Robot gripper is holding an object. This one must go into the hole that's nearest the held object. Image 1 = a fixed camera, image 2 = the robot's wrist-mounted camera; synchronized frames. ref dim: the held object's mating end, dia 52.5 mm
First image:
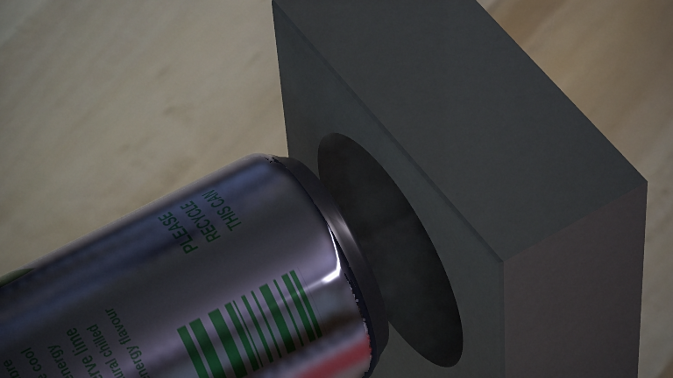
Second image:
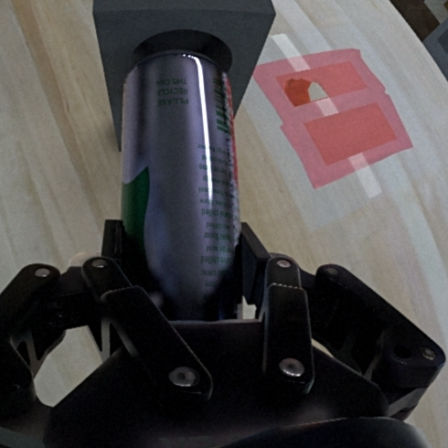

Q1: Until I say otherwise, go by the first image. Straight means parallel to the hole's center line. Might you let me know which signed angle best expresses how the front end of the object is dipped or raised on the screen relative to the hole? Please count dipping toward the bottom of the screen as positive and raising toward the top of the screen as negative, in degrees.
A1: +1.6°
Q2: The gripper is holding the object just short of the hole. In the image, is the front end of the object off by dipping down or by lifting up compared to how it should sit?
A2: down
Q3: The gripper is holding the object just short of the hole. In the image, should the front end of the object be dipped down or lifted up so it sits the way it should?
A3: up
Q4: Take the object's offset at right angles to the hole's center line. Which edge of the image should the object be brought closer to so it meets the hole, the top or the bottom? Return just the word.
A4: bottom
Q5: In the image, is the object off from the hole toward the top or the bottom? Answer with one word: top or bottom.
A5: top
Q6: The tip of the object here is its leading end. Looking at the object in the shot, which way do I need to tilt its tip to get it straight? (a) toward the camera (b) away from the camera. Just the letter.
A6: b
